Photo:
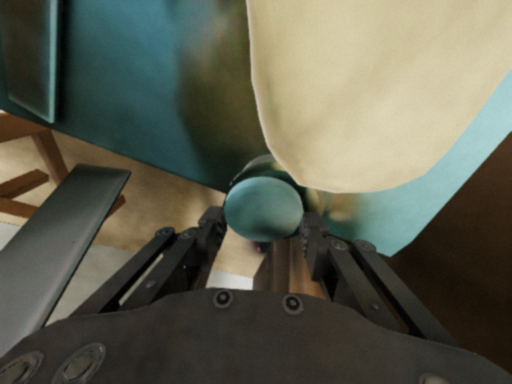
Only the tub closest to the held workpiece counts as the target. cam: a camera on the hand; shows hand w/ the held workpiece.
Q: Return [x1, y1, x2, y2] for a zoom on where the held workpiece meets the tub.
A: [120, 60, 380, 320]
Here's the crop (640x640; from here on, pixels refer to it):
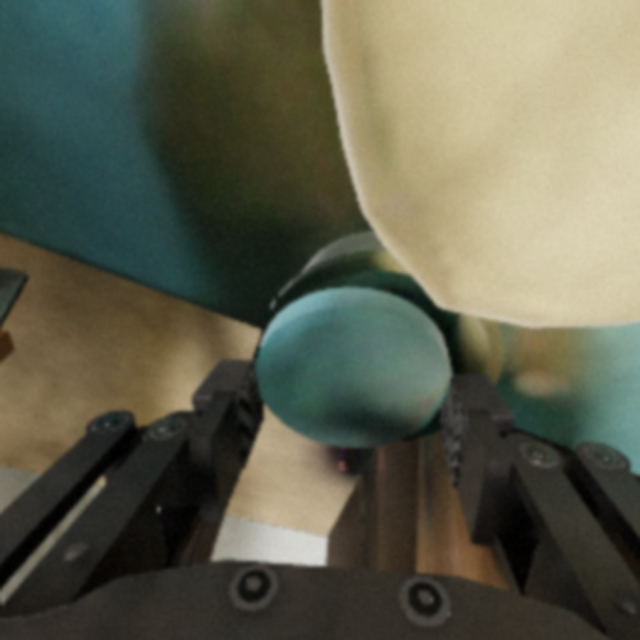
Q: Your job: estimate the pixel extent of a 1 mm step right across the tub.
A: 3.4
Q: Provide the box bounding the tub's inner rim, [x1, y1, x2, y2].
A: [272, 271, 489, 434]
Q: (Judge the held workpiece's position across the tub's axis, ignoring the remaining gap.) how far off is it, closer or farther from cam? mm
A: closer, 17.0 mm
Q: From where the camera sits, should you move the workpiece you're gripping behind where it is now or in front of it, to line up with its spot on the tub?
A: Behind
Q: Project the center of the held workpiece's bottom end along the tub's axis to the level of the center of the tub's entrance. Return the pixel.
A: x=356, y=318
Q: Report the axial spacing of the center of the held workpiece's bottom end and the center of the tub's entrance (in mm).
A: 17.3
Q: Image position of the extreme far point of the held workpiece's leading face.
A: x=352, y=416
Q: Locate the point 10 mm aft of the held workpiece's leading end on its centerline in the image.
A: x=351, y=389
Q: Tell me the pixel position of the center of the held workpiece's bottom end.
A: x=353, y=359
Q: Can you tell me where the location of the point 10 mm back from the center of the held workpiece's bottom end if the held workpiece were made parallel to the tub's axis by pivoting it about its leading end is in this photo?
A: x=350, y=388
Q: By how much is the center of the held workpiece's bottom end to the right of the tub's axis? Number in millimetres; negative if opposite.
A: -6.5
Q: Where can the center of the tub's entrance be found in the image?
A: x=377, y=365
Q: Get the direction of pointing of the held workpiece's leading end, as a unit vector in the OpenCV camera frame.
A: [0.07, -0.62, 0.78]
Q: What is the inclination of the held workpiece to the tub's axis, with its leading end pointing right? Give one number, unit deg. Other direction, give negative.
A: -1
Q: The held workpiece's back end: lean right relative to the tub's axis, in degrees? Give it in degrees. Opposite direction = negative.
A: 1
